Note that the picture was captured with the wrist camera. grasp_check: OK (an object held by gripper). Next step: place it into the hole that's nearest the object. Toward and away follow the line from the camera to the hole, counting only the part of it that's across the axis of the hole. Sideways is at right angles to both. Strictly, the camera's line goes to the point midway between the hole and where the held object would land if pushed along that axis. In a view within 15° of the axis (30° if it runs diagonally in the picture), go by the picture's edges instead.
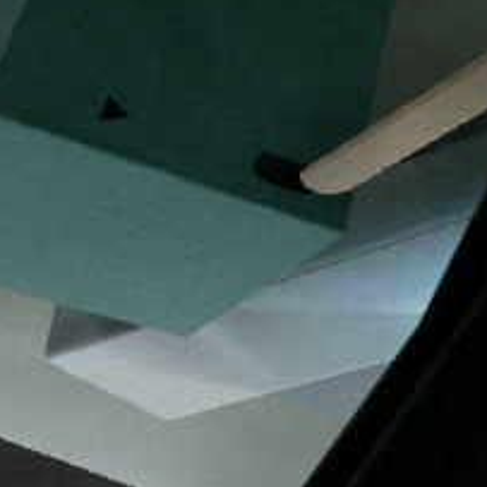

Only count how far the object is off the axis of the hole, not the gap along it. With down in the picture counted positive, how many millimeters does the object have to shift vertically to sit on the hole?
-3.3 mm
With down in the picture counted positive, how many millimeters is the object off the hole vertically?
3.3 mm
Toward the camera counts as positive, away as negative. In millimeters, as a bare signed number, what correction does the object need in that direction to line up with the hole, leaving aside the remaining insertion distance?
-4.0
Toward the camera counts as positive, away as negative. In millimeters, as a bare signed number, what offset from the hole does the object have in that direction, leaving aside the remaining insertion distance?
4.0
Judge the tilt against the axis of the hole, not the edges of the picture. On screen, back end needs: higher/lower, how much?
Higher, 2.1°
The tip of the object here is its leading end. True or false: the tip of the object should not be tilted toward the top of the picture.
True
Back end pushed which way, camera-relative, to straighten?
Away from the camera.
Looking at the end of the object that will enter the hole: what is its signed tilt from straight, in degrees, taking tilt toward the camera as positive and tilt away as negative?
-3.6°
